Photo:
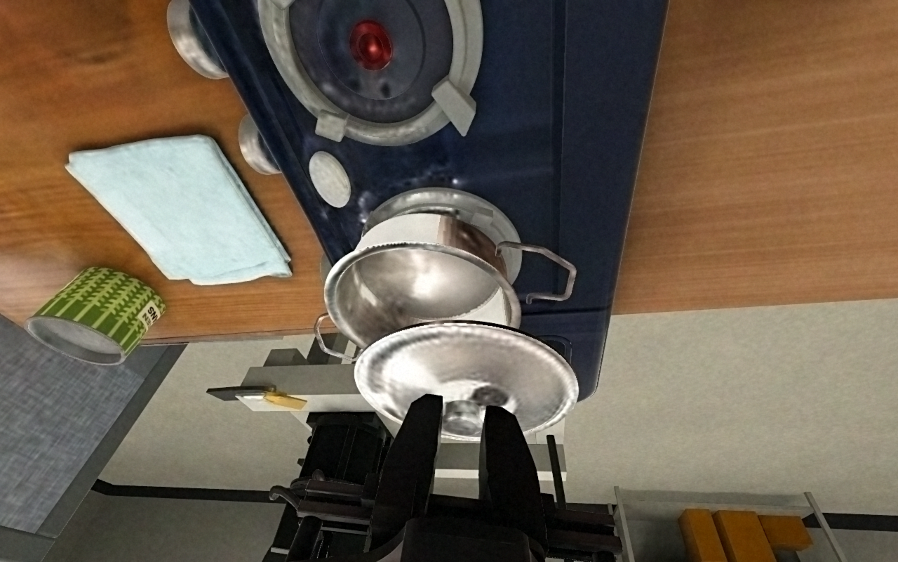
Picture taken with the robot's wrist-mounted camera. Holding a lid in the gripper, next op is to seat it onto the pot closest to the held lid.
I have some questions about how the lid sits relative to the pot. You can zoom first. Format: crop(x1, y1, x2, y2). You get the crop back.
crop(320, 100, 770, 550)
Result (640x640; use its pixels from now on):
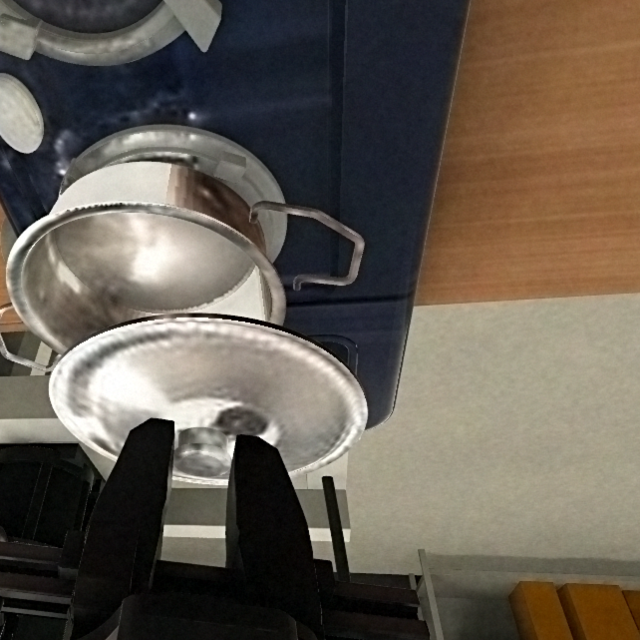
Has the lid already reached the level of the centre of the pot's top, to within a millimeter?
no
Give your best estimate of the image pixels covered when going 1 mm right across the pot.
3.0
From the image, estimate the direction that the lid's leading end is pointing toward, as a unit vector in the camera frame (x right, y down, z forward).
[0.09, -0.70, 0.71]
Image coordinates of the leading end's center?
(205, 412)
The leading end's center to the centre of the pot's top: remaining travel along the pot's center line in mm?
29.4 mm
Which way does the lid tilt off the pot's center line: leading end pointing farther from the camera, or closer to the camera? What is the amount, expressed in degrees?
2° farther
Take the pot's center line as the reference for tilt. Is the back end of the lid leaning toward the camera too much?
Yes
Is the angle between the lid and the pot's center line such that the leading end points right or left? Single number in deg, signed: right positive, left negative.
1
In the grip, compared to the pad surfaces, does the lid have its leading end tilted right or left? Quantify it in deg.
0°
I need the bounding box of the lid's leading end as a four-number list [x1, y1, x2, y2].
[49, 311, 367, 480]
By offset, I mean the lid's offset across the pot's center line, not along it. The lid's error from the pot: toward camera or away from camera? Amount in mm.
Away from camera, 8.6 mm.
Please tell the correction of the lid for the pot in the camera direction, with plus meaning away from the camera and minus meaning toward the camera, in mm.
-8.6 mm
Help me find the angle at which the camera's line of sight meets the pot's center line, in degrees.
52
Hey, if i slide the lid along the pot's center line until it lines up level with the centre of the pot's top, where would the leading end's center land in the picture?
(210, 333)
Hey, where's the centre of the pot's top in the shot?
(143, 310)
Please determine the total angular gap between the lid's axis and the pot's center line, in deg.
2
